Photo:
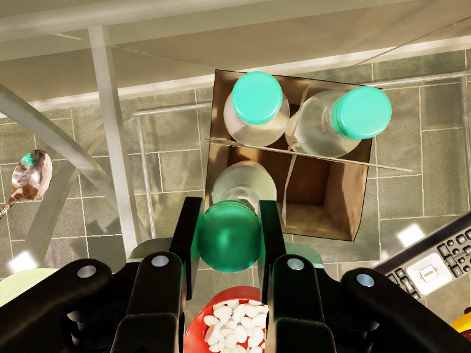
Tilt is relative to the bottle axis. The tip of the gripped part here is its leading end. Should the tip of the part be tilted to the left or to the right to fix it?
The tip should be tilted to the right.
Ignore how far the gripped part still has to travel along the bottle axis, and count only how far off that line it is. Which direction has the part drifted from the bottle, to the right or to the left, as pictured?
It has drifted to the left.
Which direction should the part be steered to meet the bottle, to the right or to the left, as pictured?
It should be steered to the right.
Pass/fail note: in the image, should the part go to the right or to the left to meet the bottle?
To the right
